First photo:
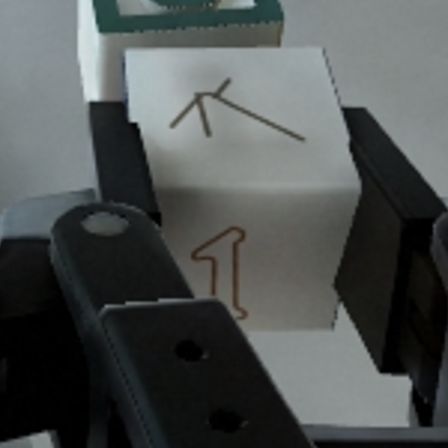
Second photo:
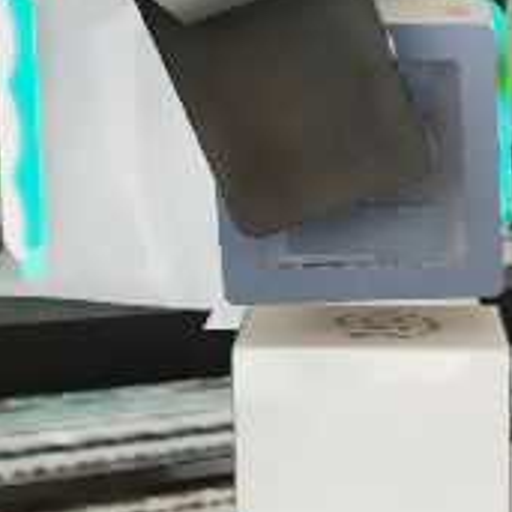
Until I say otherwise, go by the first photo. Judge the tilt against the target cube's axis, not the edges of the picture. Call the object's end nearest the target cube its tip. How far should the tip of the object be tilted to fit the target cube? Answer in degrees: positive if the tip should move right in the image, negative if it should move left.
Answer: -2.9°

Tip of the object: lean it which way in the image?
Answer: Left

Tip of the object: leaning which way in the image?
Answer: Right

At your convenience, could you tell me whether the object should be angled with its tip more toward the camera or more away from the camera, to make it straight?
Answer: Toward

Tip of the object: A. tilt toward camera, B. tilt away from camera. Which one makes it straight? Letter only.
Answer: A

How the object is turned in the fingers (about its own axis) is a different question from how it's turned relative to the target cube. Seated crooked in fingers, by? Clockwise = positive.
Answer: -2.1°

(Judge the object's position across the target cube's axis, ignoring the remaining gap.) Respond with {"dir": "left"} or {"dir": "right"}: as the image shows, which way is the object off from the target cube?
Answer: {"dir": "right"}
